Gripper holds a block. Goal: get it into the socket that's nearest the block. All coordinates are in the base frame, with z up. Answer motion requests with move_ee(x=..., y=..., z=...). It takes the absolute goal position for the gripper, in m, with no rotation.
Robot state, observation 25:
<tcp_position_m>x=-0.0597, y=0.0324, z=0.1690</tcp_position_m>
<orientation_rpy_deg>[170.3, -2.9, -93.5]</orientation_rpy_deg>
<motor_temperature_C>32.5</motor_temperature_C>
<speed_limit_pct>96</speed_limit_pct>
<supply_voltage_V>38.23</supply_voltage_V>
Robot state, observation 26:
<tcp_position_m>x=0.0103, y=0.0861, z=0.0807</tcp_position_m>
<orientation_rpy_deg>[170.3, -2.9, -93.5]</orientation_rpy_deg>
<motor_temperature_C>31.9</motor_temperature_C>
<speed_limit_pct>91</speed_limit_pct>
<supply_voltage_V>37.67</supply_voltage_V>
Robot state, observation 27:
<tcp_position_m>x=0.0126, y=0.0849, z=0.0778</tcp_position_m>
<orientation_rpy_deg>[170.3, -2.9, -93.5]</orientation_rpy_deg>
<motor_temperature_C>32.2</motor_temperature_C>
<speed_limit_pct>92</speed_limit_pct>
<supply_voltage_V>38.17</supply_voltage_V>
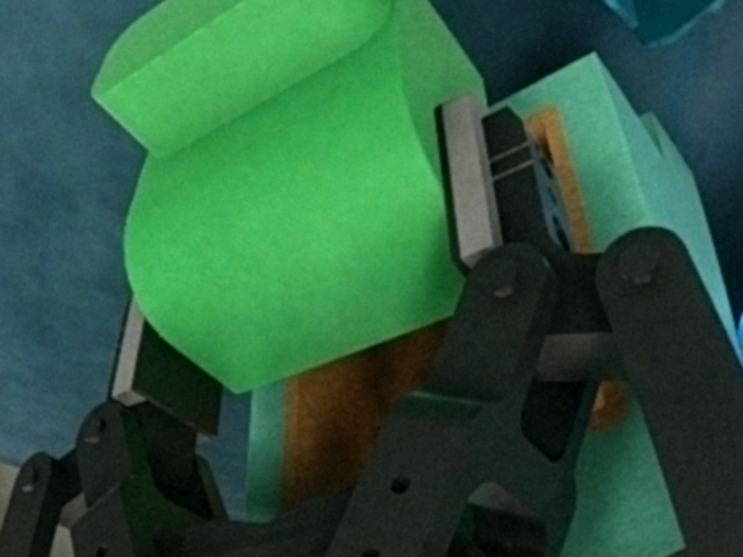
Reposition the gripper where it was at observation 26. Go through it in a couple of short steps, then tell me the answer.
Now at x=0.0126, y=0.0849, z=0.0778
Move by x=-0.0023, y=0.0012, z=0.0029
x: 0.0126 - 0.0023 = 0.0103
y: 0.0849 + 0.0012 = 0.0861
z: 0.0778 + 0.0029 = 0.0807
=> move_ee(x=0.0103, y=0.0861, z=0.0807)
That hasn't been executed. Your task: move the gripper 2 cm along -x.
move_ee(x=-0.0074, y=0.0849, z=0.0778)
